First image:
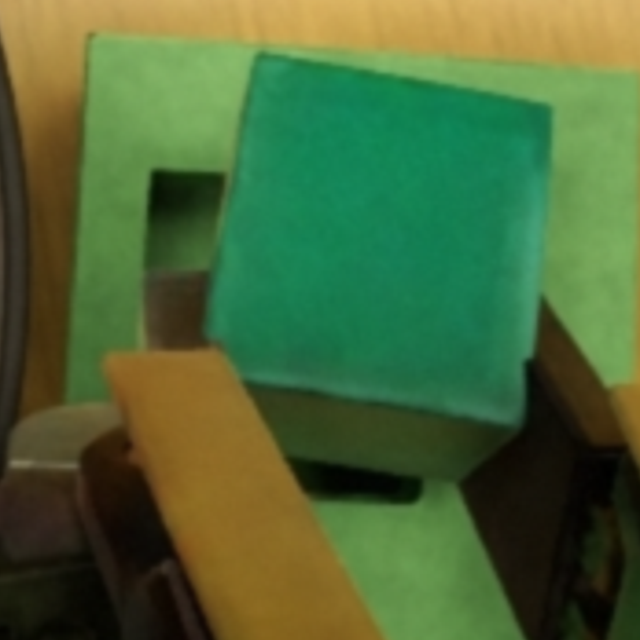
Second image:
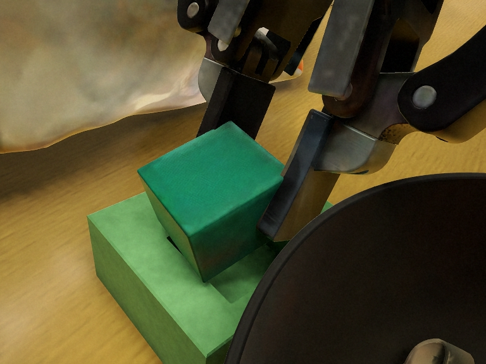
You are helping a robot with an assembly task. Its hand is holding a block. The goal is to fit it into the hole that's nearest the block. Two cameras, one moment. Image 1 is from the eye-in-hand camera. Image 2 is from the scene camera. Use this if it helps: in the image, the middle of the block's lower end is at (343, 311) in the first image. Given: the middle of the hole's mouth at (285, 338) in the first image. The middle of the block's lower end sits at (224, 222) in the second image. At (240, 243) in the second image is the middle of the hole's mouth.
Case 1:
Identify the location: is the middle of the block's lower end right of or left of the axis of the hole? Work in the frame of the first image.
Right

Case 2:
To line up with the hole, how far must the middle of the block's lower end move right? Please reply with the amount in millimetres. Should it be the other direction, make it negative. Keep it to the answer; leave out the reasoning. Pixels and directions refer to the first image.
-6

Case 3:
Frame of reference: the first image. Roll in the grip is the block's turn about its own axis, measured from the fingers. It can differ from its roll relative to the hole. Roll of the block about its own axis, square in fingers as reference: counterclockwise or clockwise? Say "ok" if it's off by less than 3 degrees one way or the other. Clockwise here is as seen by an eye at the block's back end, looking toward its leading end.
Clockwise

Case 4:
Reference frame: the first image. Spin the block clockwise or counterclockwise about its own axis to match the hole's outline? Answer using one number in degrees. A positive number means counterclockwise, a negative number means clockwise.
7

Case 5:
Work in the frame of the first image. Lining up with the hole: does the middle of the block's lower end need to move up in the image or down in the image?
Down

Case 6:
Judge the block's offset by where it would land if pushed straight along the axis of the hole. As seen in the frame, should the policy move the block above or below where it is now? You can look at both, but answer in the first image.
Below

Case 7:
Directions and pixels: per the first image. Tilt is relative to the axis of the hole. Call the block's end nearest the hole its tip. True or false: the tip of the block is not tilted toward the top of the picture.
True

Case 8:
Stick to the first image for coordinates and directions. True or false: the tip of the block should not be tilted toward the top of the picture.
False
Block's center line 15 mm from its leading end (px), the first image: (367, 266)
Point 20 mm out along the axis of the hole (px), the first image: (306, 333)
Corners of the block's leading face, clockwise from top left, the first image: (228, 143), (495, 193), (461, 488), (176, 437)
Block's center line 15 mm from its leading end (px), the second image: (218, 192)
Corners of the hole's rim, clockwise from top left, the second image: (165, 237), (246, 196), (313, 248), (231, 305)
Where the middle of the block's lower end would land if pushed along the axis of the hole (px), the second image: (222, 237)
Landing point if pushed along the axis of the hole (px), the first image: (334, 314)

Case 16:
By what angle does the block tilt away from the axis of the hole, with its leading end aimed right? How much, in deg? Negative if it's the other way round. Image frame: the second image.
11

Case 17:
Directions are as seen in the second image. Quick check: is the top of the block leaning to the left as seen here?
Yes.
